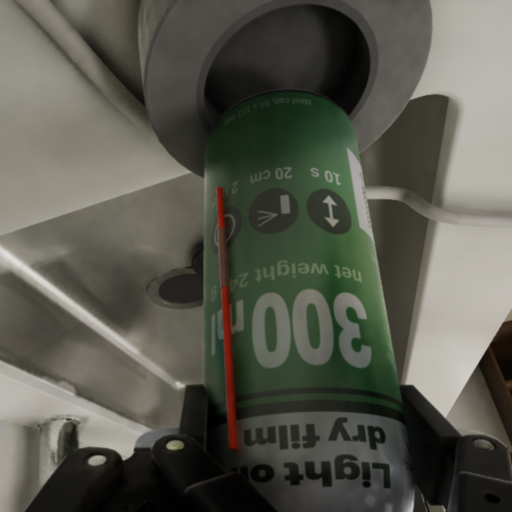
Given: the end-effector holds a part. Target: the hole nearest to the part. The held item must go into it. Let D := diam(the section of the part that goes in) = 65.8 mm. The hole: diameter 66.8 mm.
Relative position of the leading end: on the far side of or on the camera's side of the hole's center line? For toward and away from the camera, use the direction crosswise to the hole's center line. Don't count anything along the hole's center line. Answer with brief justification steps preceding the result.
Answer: Leading end at (278, 149), hole at (286, 90)
Gap along the axis ≈ 5.2 mm
Pushed straight in, it lands at (276, 140)
Its miss has a component of 43.4 px away from the camera
Scale that way ≈ 1.83 px/mm
Offset = 43.4 / 1.83 = 23.7 mm
=> Far side
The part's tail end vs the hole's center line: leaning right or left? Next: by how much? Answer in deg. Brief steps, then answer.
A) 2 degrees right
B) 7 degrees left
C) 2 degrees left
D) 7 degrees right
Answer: Leading end at (278, 149)
50 mm back along its center line: (286, 242)
If it were straight, that would be at (303, 240)
The difference has a component of 16.7 px left
At about 2.55 px/mm, that's 16.7 / 2.55 = 6.5 mm
Its tail end leans asin(6.5 / 50) = 7° that way, so its leading end points right
=> B
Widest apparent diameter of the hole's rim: 177 px
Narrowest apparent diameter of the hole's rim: 137 px
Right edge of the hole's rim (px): (370, 58)
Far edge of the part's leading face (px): (292, 195)
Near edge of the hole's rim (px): (266, 12)
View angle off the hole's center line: 41 degrees
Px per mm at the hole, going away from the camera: 2.1
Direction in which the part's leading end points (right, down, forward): [-0.01, -0.90, 0.43]
